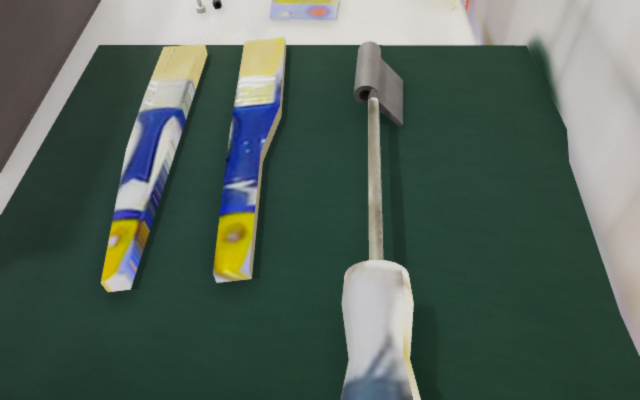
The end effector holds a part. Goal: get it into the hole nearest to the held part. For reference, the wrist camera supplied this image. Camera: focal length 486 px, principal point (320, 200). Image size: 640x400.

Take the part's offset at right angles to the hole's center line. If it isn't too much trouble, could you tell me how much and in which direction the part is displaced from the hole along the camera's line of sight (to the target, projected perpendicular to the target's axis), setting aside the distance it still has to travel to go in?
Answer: 6.1 mm toward the camera

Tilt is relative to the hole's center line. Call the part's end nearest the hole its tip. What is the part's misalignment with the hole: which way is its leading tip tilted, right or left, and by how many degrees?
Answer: Left, 4 degrees

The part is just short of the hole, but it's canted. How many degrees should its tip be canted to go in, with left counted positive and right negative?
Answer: -4°

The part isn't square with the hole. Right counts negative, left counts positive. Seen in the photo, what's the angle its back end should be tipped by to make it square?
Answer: 4°

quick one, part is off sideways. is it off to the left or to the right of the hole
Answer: to the right

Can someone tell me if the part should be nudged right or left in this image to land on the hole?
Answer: It should be nudged left.

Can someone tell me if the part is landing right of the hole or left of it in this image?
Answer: It's landing right of it.
